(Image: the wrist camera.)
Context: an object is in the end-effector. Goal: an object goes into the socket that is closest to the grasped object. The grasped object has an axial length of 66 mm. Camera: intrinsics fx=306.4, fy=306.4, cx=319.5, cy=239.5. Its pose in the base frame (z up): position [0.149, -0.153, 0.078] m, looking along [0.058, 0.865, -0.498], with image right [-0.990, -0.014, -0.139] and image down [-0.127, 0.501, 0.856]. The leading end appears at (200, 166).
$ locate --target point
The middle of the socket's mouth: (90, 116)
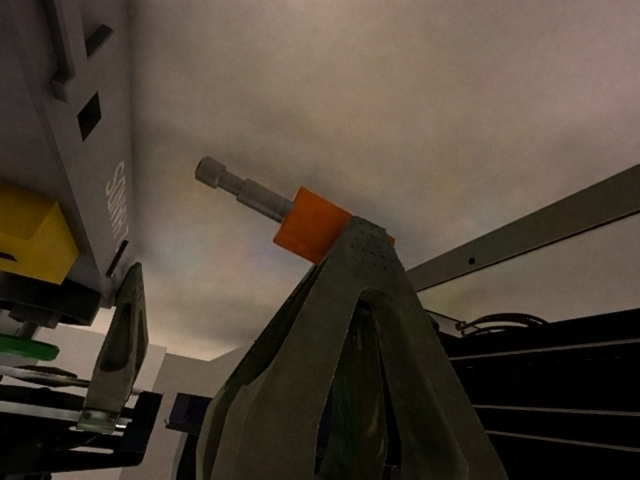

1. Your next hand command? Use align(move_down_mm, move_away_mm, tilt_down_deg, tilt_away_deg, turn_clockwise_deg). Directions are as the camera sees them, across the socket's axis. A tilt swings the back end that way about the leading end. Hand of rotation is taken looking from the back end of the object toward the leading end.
align(-1.0, -6.9, -6, 10, 0)
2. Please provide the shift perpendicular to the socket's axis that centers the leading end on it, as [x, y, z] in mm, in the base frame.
[-2.9, -5.4, 3.3]
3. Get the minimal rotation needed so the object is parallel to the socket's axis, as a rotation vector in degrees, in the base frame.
[-5, -10, -5]
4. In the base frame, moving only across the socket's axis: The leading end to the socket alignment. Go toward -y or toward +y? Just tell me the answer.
-y
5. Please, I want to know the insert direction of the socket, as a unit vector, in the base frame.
[0.89, -0.46, 0.01]
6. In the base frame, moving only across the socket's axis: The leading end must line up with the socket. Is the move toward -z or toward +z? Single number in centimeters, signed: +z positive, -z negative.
0.33
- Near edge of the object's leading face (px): (197, 165)
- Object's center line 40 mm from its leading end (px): (318, 229)
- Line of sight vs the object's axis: 76 degrees
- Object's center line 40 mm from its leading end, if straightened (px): (319, 215)
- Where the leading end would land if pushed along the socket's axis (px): (99, 124)
